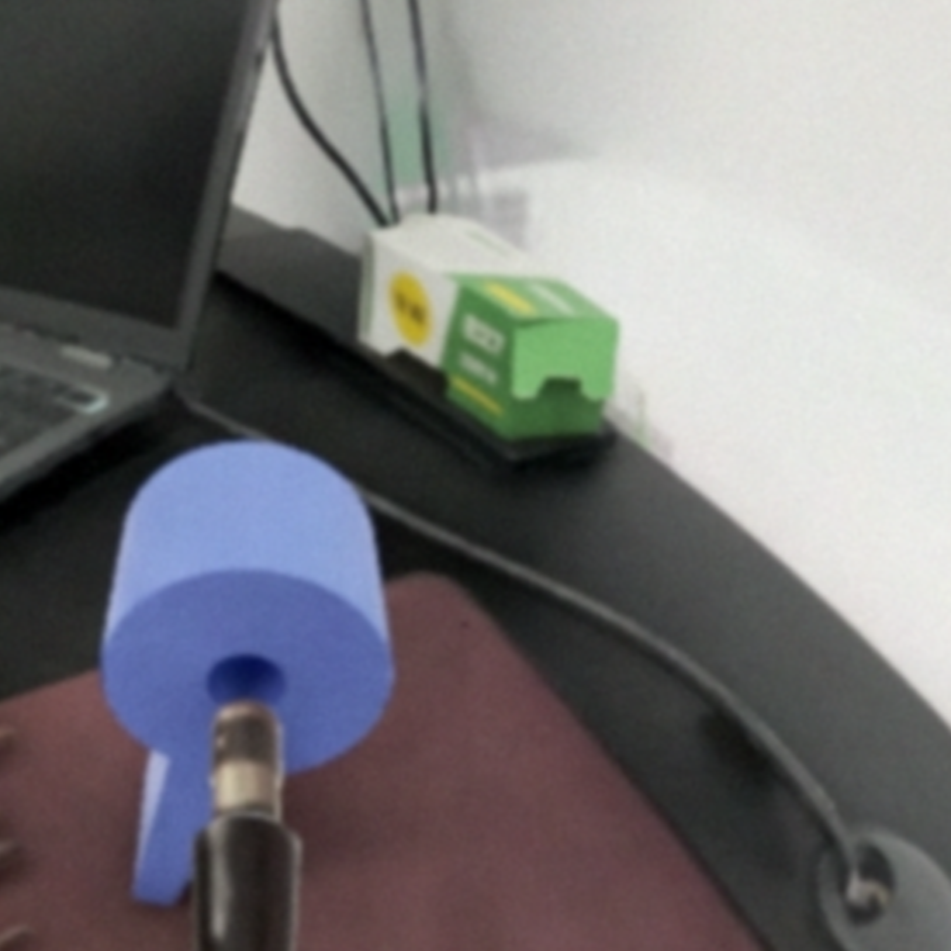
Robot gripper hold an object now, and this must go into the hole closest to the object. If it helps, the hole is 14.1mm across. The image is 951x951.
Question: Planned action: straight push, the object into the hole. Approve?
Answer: No. Swing the object's tail end 8 deg nearer to the camera, pivoting on its leading end. Shift the object 3.9 mm further from the camera. Then push it straight in.
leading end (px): (246, 716)
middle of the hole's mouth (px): (246, 684)
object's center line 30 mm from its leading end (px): (243, 883)
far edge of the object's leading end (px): (245, 734)
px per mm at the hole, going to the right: 5.7
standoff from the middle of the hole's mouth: 11.7 mm
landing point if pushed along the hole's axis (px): (247, 667)
